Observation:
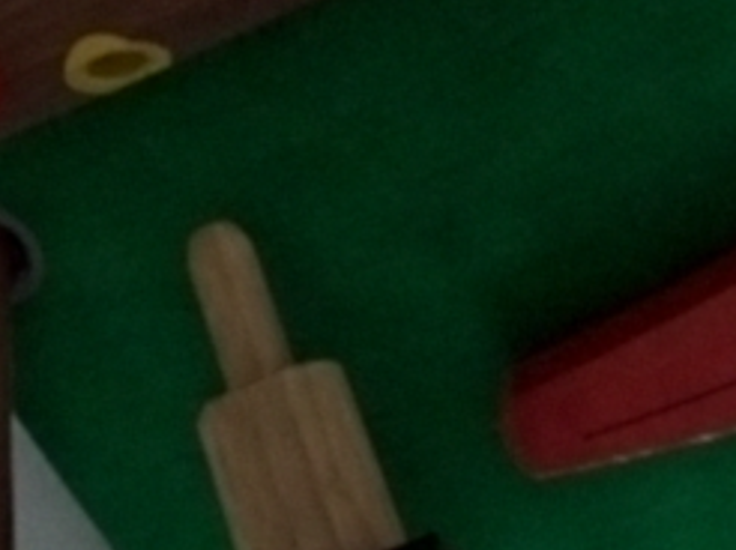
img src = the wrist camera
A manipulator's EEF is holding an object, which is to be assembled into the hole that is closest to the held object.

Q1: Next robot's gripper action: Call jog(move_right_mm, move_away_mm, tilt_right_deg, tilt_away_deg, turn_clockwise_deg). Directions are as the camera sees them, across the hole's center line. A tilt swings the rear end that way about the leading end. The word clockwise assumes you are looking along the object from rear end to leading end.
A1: jog(-7.4, -1.9, -5, 9, 0)
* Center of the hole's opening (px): (117, 67)
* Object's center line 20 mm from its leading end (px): (262, 378)
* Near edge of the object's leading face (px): (210, 221)
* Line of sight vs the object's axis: 65°
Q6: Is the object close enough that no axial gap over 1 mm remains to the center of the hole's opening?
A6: No
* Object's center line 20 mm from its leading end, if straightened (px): (247, 388)
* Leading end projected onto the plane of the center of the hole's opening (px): (174, 62)
